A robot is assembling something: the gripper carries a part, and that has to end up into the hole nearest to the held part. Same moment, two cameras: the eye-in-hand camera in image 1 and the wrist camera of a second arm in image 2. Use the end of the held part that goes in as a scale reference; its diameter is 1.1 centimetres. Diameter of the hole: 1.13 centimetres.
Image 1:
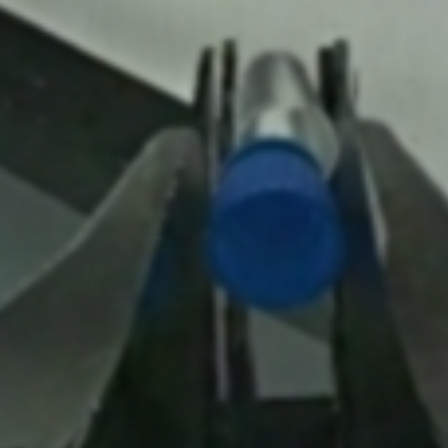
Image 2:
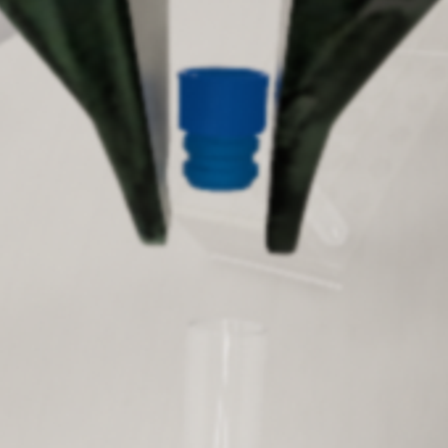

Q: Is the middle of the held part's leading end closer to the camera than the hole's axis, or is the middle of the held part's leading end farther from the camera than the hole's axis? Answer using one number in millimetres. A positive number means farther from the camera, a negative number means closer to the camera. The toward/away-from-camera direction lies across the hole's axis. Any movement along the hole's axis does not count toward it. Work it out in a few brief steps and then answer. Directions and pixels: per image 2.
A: Leading end at (219, 183), hole at (227, 326)
Gap along the axis ≈ 21.3 mm
Pushed straight in, it lands at (213, 325)
Its miss has a component of 0.5 px farther from the camera
Scale that way ≈ 1.19 px/mm
Offset = 0.5 / 1.19 = 0.4 mm
=> 0.4

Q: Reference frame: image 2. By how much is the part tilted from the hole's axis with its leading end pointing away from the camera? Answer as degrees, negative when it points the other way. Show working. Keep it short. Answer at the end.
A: If it were straight, the part would be seen about 89° from end-on
It's seen about 75° from end-on
Its back end leans 89 - 75 = 14° closer to the camera, so its leading end points farther from the camera
=> 14
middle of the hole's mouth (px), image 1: (286, 148)
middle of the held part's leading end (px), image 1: (271, 178)
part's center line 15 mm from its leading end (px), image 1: (275, 243)
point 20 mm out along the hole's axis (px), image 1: (291, 178)
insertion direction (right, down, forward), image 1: [0.00, 0.03, 1.00]
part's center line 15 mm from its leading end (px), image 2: (223, 83)
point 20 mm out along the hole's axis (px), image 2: (233, 193)
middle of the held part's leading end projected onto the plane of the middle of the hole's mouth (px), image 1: (268, 146)
